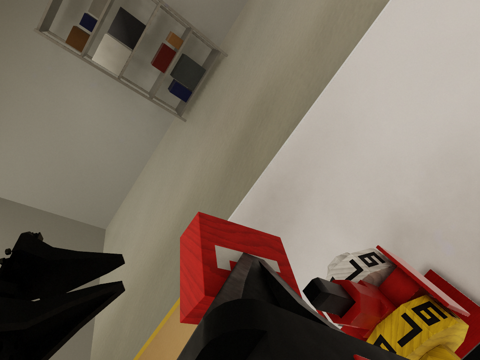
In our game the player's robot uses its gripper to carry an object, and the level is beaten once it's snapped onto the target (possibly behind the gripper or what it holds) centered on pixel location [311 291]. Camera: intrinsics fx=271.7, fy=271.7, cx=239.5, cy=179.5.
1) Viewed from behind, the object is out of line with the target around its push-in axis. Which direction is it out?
Clockwise
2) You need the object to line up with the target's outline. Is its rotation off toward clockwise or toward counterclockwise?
It's off toward clockwise.
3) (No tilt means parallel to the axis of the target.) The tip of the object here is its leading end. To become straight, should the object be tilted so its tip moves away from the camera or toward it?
It should be tilted so its tip moves away from the camera.
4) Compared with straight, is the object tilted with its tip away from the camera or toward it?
It's tilted with its tip toward the camera.
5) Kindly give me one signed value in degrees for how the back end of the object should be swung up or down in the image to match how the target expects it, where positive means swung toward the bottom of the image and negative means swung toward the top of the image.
-3°
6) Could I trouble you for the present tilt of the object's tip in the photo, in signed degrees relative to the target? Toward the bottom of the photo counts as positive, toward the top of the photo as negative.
-3°
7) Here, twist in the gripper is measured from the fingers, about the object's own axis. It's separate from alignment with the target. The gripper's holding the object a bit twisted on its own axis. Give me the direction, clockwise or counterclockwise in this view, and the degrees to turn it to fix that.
Counterclockwise, 12°
